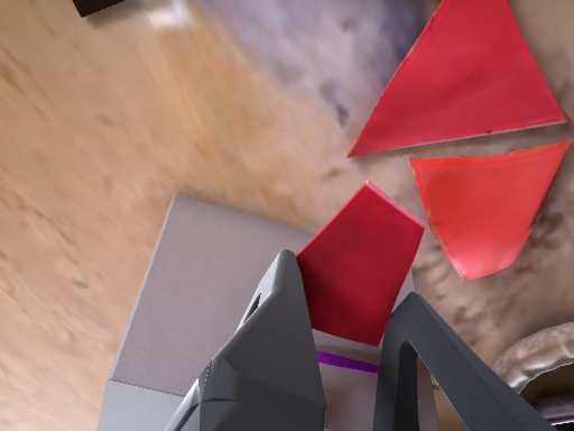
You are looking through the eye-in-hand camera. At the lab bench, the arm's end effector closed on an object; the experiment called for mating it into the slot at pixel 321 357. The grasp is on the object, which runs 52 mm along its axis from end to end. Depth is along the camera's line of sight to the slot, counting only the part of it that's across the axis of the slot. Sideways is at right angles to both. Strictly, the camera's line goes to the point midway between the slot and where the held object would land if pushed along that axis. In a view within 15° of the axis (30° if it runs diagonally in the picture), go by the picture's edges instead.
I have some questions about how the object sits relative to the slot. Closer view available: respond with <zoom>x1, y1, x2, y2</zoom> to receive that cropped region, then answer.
<zoom>130, 131, 430, 431</zoom>
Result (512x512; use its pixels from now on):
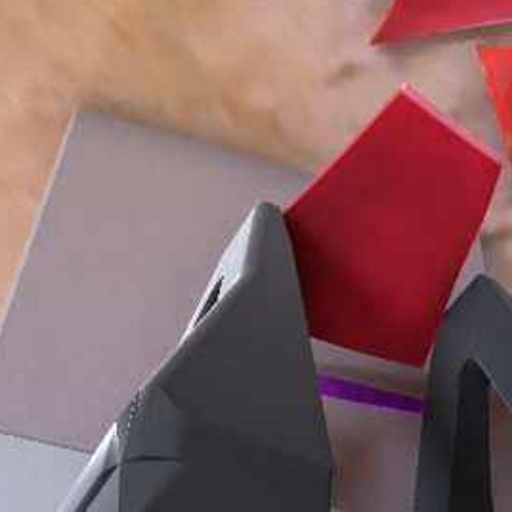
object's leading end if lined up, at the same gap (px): [353, 333]
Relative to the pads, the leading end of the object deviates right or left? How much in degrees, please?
4 degrees right
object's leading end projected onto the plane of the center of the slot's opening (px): [288, 389]
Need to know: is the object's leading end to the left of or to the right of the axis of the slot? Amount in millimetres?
6.0 mm left
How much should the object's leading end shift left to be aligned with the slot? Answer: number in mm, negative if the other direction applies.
-6.0
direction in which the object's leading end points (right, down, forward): [-0.39, 0.75, 0.53]
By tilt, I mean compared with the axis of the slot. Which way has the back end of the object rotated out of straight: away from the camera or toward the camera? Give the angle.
Away from the camera, 3°
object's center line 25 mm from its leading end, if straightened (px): [362, 233]
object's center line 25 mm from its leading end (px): [376, 235]
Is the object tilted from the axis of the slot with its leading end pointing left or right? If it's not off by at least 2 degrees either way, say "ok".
left
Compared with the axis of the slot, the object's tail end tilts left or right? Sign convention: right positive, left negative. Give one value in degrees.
5
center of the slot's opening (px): [326, 385]
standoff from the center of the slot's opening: 14.6 mm
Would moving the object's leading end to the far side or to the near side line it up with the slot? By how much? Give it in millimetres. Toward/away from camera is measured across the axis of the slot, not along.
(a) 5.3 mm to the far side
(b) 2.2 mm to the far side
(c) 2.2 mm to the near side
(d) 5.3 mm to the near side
a
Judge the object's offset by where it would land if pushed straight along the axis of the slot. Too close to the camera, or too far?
Too close.
